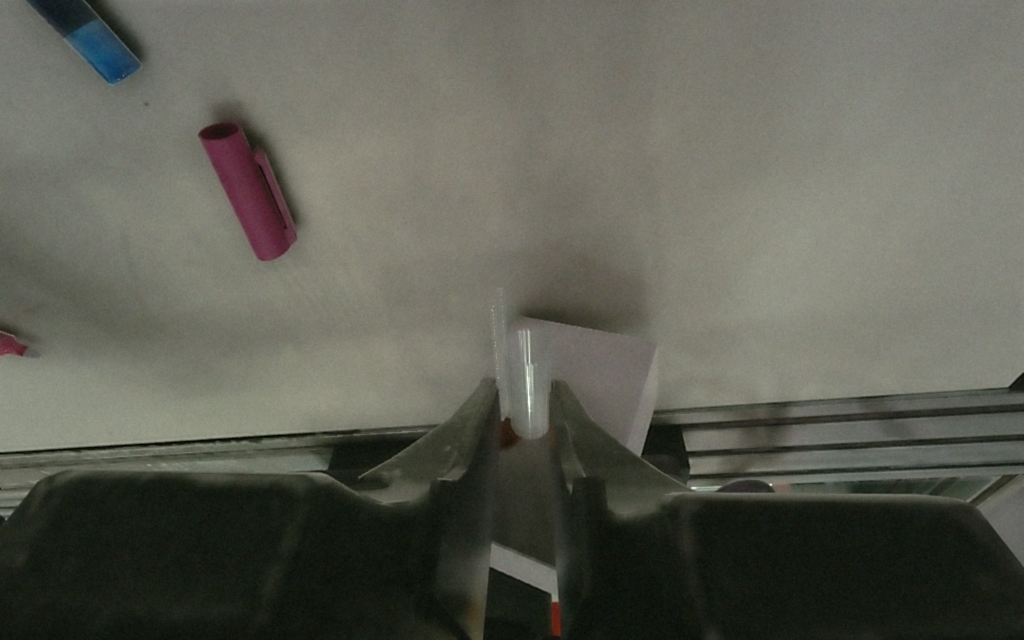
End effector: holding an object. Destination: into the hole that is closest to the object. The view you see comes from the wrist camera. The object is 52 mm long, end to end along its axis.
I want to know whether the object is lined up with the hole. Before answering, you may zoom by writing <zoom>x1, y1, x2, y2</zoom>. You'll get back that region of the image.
<zoom>410, 330, 650, 570</zoom>
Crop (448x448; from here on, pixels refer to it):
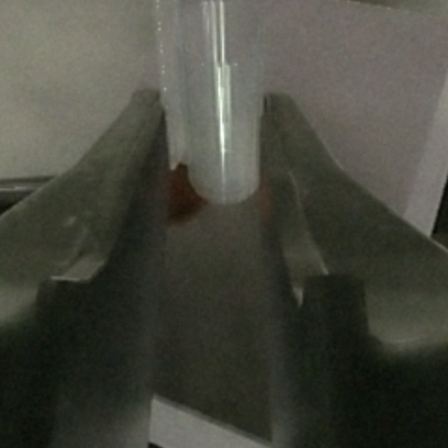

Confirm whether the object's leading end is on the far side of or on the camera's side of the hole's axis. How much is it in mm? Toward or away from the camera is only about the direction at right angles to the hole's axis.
7.3 mm to the camera's side

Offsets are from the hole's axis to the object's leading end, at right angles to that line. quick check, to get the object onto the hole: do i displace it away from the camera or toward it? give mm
away from the camera, 7.3 mm

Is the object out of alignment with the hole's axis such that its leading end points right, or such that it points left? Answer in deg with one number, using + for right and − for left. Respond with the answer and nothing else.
-9

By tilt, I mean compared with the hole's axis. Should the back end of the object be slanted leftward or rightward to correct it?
It should be slanted leftward.
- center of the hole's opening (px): (162, 184)
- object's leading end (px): (215, 168)
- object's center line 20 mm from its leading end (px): (212, 96)
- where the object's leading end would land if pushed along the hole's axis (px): (226, 196)
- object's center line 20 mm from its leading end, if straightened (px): (190, 99)
